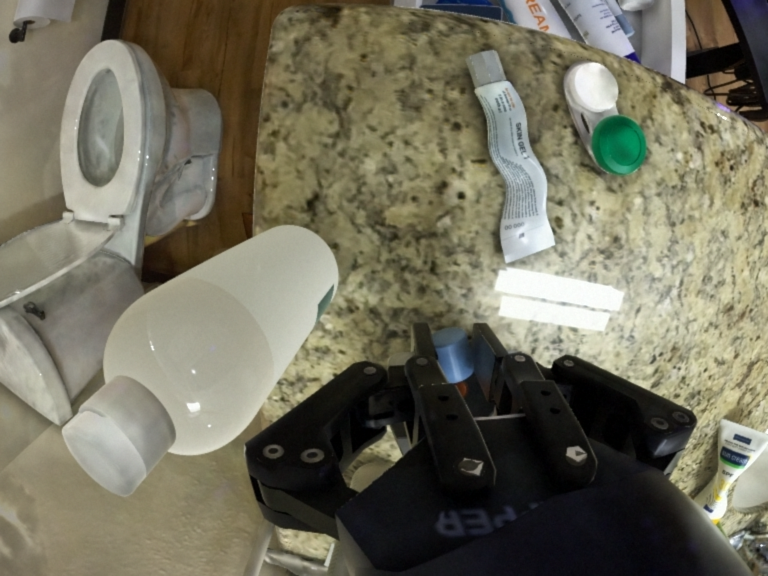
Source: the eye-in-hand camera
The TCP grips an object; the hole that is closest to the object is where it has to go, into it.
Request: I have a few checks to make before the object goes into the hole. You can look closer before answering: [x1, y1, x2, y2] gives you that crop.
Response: [410, 320, 540, 450]
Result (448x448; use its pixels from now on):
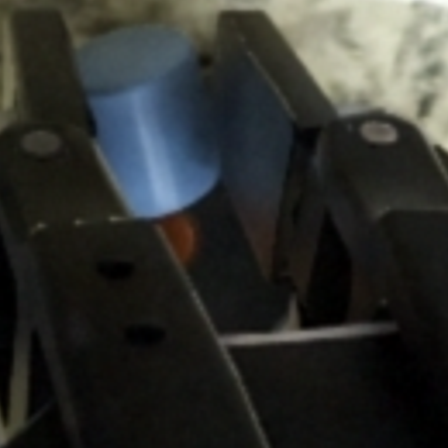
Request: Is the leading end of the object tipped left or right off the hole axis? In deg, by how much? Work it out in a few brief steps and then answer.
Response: Leading end at (152, 178)
10 mm back along its center line: (136, 118)
If it were straight, that would be at (137, 120)
The difference has a component of 0.3 px left
At about 7.23 px/mm, that's 0.3 / 7.23 = 0.0 mm
Its tail end leans asin(0.0 / 10) = 0° that way
Answer: 0 degrees
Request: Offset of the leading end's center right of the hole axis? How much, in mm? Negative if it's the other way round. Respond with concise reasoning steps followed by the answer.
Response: Leading end at (152, 178), hole at (119, 251)
Gap along the axis ≈ 9.0 mm
Pushed straight in, it lands at (164, 228)
Its miss has a component of 49.7 px right
Scale that way ≈ 6.93 px/mm
Offset = 49.7 / 6.93 = 7.2 mm
Answer: 7.2
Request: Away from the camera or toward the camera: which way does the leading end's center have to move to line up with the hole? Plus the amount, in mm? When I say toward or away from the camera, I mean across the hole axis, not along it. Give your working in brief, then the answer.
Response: Leading end at (152, 178), hole at (119, 251)
Gap along the axis ≈ 9.0 mm
Pushed straight in, it lands at (164, 228)
Its miss has a component of 10.2 px away from the camera
Scale that way ≈ 3.98 px/mm
Offset = 10.2 / 3.98 = 2.6 mm
Answer: Toward, 2.6 mm
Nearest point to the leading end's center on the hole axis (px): (106, 201)
